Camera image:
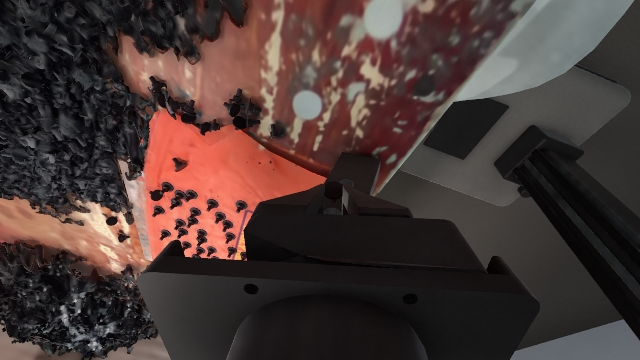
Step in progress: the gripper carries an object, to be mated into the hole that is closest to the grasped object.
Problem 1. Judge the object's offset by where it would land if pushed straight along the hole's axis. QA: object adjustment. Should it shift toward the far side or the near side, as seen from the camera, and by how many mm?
Far side, 2 mm
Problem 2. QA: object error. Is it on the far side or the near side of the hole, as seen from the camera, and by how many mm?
Near side, 2 mm
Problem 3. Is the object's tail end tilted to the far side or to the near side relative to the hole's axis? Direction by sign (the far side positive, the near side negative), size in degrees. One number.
-12
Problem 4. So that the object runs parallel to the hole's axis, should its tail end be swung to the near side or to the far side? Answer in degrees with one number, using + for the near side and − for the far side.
-12
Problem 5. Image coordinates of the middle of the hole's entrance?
(332, 213)
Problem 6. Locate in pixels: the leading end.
(333, 200)
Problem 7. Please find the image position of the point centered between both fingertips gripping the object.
(333, 192)
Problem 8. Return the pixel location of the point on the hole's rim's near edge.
(332, 219)
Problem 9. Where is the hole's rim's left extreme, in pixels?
(324, 213)
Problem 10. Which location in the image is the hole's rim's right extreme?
(340, 214)
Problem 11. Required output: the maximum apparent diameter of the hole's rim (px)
16 px
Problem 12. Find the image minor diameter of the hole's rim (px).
11 px
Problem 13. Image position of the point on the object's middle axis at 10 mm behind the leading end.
(333, 192)
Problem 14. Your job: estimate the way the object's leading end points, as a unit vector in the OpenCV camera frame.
[0.02, 0.64, 0.77]
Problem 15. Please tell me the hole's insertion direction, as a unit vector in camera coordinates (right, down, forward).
[0.00, 0.78, 0.62]
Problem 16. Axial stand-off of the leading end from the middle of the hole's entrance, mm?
15 mm
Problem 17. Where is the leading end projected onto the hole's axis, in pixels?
(333, 198)
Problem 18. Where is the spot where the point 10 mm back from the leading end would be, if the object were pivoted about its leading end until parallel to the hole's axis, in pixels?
(333, 189)
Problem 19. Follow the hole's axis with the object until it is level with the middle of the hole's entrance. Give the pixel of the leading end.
(332, 216)
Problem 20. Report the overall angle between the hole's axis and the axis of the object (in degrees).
12°
